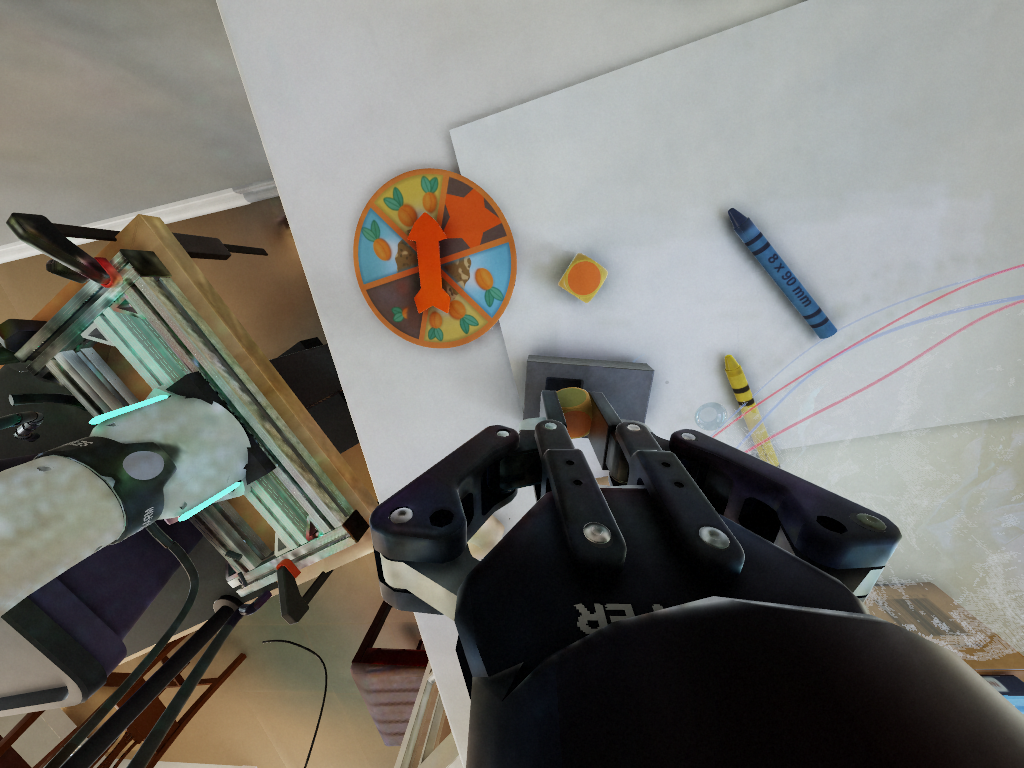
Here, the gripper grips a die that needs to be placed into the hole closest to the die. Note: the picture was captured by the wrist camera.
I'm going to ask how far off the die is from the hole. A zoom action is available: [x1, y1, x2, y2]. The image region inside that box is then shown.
[510, 350, 610, 450]
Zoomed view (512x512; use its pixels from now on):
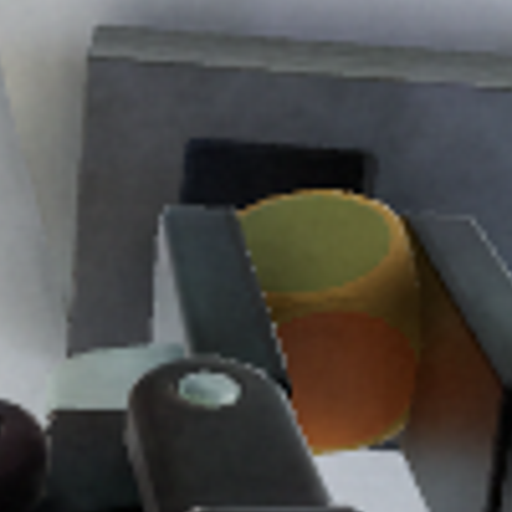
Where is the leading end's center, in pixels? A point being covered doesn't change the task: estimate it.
[301, 266]
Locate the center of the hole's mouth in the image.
[272, 234]
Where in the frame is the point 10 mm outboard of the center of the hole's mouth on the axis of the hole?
[275, 265]
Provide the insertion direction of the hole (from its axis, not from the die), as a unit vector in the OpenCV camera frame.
[0.11, -0.30, 0.95]
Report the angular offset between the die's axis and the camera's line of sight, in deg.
35°
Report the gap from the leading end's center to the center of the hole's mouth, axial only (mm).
13.5 mm
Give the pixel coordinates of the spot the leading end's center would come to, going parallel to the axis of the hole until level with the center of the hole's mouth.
[295, 224]
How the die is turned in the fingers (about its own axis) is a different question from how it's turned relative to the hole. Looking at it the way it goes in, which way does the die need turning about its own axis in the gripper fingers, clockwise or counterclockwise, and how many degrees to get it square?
13° clockwise
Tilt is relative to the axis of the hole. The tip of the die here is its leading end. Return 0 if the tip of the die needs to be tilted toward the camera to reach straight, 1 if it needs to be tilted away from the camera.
1
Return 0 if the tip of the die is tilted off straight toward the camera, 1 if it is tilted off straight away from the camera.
0
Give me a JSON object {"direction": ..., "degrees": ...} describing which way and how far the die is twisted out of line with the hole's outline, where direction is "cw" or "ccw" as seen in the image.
{"direction": "ccw", "degrees": 13}
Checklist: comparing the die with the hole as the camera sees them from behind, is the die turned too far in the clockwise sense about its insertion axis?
No
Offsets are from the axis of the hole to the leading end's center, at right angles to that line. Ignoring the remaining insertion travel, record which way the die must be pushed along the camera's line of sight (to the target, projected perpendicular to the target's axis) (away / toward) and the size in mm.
Away, 0.9 mm
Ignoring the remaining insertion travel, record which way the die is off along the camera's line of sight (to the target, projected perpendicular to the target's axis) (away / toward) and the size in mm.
Toward, 0.9 mm
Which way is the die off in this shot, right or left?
It's off to the right.
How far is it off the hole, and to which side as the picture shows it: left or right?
2.6 mm to the right
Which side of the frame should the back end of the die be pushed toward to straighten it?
Left
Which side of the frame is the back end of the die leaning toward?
Right
